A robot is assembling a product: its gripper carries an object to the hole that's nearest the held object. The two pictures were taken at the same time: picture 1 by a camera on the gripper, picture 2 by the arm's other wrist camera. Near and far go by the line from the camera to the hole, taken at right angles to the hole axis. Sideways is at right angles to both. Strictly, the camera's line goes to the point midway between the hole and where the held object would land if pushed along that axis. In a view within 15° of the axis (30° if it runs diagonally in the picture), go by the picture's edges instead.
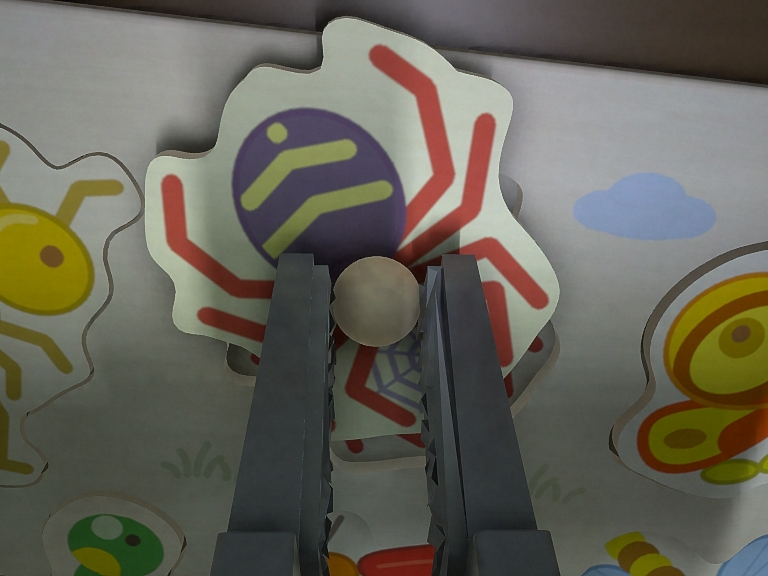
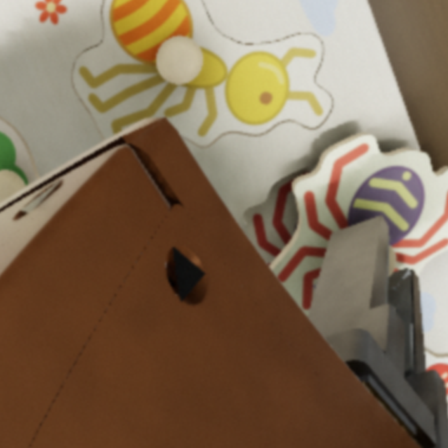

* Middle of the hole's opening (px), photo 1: [391, 319]
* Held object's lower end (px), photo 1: [363, 248]
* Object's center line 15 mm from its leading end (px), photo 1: [365, 288]
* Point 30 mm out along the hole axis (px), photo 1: [403, 419]
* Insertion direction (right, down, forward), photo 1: [-0.04, -0.42, 0.91]
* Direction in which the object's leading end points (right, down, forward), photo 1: [-0.04, -0.41, 0.91]
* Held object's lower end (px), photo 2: [369, 234]
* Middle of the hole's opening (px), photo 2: [321, 261]
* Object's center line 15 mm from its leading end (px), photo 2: [388, 255]
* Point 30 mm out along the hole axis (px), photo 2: [349, 309]
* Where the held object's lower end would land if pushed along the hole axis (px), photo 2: [358, 221]
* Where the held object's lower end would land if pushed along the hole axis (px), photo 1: [361, 224]
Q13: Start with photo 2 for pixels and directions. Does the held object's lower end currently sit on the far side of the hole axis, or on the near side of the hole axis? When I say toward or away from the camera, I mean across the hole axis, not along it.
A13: Near side
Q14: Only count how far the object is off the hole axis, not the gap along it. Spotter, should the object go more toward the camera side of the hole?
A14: No
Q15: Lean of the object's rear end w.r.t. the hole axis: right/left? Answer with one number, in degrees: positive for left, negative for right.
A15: -1
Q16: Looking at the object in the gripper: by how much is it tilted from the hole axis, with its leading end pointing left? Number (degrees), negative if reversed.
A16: 1
